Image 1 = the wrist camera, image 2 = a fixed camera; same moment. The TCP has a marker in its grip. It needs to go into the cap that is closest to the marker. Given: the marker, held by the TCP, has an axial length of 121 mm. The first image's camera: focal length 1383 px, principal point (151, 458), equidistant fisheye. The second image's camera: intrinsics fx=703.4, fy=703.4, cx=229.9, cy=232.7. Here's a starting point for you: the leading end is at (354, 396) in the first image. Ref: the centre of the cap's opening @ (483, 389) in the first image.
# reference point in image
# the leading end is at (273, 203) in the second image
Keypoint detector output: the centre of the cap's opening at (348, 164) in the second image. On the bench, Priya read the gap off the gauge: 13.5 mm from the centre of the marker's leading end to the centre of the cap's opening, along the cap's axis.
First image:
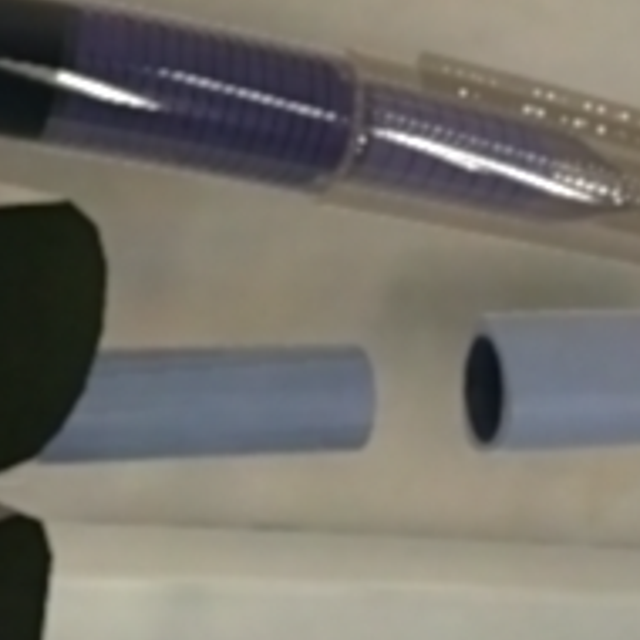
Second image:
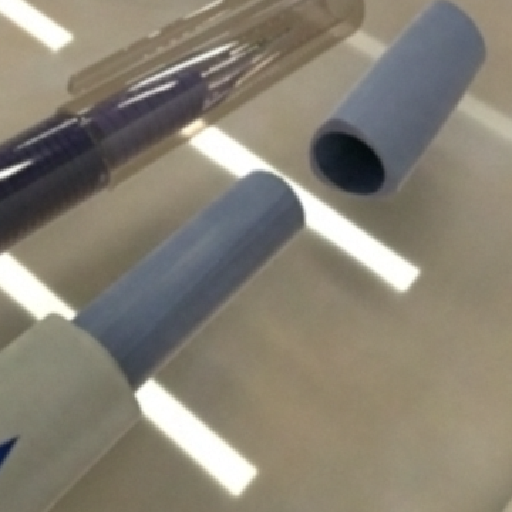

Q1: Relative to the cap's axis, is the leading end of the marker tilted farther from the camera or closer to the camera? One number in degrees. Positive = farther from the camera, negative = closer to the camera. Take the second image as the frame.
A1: 3
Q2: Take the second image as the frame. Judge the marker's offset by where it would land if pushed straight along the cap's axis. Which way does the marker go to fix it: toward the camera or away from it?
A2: Away from the camera, 2.7 mm.
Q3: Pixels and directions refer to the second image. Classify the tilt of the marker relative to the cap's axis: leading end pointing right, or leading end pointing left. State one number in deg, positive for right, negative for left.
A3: 7
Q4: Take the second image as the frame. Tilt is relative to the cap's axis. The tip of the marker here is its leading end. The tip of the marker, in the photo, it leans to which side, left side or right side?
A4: right
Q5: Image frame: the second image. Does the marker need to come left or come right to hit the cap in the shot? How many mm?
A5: Right, 4.0 mm
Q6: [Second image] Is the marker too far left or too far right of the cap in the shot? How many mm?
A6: Left, 4.0 mm
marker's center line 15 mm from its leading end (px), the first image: (182, 402)
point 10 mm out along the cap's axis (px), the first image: (377, 393)
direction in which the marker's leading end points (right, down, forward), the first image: [0.97, -0.04, 0.25]
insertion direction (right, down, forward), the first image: [0.99, -0.05, 0.12]
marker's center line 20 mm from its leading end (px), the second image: (150, 313)
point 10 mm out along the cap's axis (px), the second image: (308, 215)
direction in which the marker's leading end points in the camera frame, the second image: [0.63, -0.56, 0.53]
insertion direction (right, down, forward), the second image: [0.57, -0.66, 0.49]
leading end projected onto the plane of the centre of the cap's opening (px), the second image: (332, 132)
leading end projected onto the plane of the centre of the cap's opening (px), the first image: (503, 391)
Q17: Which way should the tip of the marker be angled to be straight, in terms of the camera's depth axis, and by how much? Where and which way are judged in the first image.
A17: Toward the camera, 7°
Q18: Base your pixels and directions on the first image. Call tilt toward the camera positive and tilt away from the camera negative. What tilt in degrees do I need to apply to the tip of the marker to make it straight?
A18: +7°
